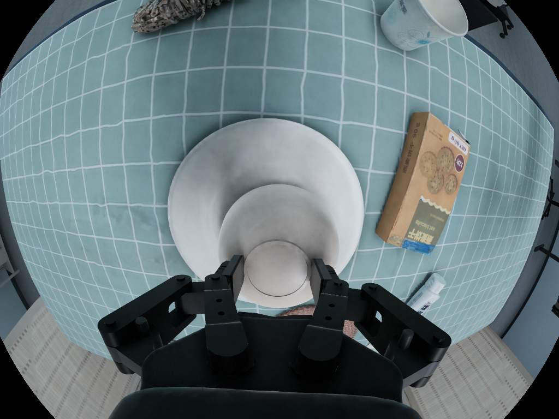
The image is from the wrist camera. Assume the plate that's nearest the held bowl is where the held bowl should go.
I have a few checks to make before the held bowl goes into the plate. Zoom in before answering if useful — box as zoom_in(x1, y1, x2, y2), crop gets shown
zoom_in(140, 50, 450, 360)
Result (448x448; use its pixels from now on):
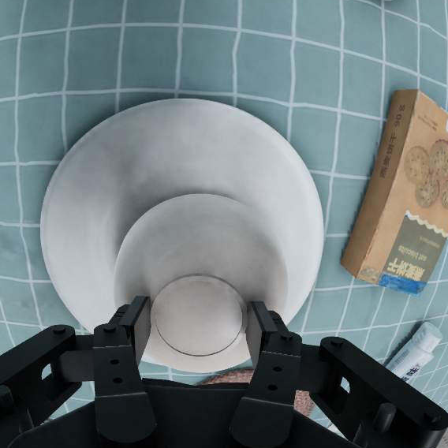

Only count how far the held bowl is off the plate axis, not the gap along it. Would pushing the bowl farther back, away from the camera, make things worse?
Yes

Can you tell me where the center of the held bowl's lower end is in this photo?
(200, 280)

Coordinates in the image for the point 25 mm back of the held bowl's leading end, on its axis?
(200, 295)

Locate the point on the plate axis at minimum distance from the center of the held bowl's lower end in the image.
(183, 259)

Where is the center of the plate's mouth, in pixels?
(183, 253)

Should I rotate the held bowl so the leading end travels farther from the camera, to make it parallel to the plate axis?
no

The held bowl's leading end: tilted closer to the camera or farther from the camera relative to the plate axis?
farther

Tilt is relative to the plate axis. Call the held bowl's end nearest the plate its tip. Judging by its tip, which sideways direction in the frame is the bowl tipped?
Right

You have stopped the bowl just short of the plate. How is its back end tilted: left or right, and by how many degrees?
Left, 4°

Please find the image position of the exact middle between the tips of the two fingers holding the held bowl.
(198, 320)

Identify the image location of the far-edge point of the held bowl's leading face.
(205, 352)

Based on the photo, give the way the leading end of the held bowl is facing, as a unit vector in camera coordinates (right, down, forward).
[0.02, -0.20, 0.98]

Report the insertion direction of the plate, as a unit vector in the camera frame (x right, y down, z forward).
[-0.06, -0.31, 0.95]

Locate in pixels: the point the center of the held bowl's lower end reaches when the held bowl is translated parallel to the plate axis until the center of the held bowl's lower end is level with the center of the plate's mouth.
(200, 274)
